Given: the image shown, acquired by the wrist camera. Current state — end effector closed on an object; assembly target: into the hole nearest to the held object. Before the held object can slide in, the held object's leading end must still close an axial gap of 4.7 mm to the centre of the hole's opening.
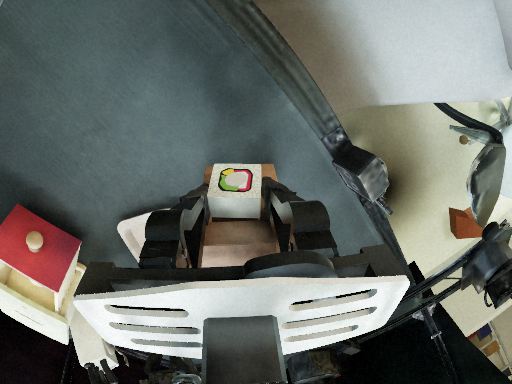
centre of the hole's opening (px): (233, 204)
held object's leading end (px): (236, 200)
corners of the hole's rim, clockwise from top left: (211, 191), (256, 189), (260, 220), (208, 222)
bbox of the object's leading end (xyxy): [210, 183, 260, 218]
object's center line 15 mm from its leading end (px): (236, 186)
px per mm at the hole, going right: 1.3
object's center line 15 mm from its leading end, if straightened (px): (235, 184)
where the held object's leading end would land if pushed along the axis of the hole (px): (237, 204)
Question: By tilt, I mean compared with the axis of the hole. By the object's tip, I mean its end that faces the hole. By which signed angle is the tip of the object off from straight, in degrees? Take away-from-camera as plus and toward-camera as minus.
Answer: +8°
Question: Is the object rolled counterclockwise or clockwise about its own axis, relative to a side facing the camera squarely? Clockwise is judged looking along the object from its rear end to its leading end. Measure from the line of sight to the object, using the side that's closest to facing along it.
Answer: clockwise
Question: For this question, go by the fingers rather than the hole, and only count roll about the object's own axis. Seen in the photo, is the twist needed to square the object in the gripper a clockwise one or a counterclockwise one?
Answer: It's a counterclockwise twist.
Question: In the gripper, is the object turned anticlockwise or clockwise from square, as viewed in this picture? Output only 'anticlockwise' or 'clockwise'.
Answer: clockwise
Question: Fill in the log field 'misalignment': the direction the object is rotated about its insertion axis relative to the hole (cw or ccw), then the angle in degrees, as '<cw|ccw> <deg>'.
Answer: cw 5
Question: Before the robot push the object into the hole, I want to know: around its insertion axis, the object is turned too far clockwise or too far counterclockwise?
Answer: Too far clockwise
